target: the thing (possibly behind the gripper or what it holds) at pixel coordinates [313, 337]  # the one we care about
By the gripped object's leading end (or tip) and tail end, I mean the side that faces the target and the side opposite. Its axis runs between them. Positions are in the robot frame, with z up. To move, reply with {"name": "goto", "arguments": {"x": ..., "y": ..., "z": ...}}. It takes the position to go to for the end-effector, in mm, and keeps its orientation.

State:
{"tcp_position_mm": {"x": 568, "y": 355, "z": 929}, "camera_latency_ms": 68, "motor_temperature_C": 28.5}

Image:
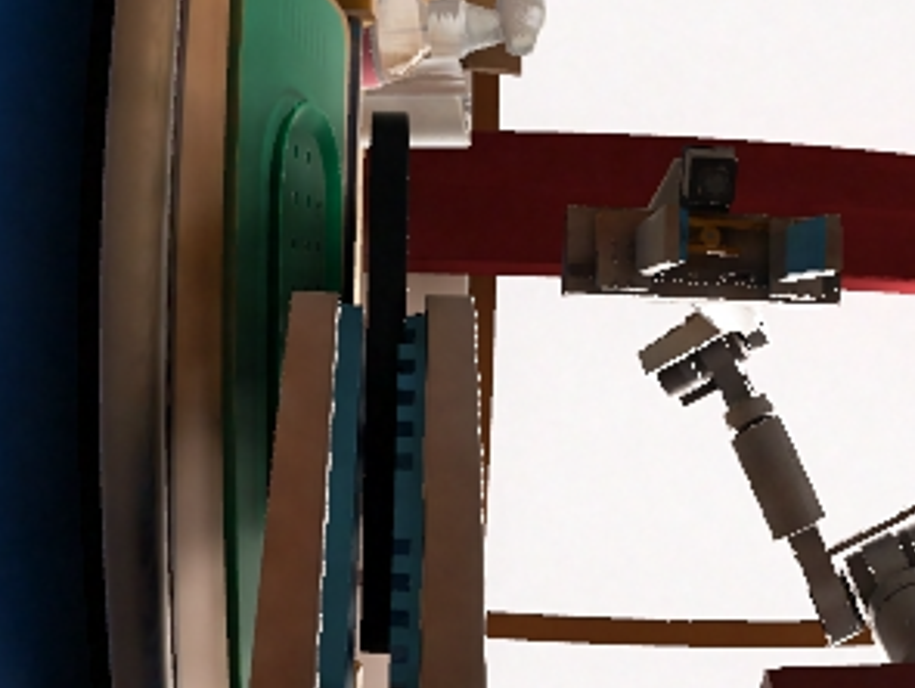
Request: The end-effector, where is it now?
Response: {"x": 568, "y": 355, "z": 929}
